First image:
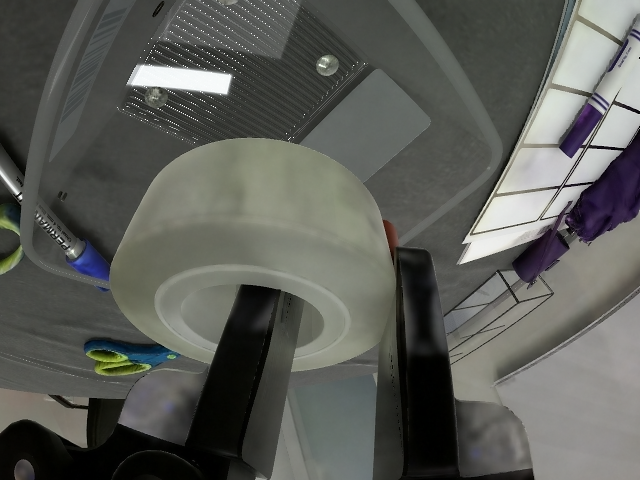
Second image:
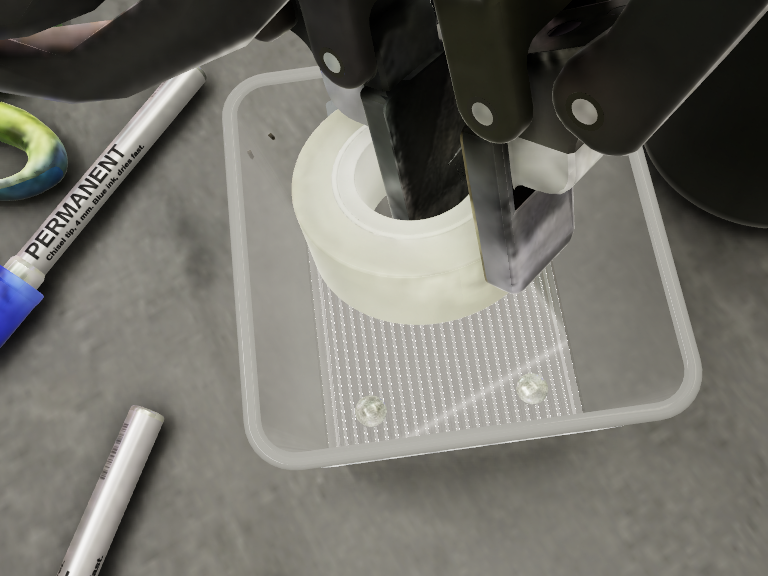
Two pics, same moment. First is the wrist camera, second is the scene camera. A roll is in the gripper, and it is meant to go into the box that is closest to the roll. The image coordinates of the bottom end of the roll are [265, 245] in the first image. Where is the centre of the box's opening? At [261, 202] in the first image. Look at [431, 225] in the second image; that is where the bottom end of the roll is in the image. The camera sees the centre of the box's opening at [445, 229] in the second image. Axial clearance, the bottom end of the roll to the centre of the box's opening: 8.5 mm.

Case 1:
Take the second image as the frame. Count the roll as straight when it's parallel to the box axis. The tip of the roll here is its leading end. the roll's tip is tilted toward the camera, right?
yes

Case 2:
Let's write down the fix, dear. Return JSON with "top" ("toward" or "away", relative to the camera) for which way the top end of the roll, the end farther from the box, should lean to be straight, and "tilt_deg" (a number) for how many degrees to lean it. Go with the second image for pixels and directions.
{"top": "toward", "tilt_deg": 12}

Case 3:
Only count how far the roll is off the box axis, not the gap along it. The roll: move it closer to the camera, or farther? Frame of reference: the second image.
Farther

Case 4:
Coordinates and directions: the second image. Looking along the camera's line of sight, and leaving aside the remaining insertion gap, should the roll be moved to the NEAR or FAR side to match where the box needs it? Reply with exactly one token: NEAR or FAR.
FAR

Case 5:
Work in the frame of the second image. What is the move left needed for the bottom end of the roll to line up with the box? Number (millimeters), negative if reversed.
-3.2

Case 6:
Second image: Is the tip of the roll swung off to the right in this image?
Yes.

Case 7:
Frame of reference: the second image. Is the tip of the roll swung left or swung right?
It's swung right.
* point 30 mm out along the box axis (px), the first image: [288, 329]
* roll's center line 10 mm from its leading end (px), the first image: [261, 283]
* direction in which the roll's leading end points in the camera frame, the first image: [-0.03, -0.73, 0.68]
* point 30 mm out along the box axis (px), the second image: [448, 169]
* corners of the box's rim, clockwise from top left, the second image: [232, 87], [599, 36], [696, 398], [262, 458]
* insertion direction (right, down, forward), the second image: [0.05, 0.34, 0.94]
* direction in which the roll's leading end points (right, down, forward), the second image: [0.16, 0.53, 0.83]
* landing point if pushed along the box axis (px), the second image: [430, 240]
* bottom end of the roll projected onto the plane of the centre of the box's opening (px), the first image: [260, 216]

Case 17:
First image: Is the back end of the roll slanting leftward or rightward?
It slants leftward.

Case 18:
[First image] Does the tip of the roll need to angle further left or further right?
Further left
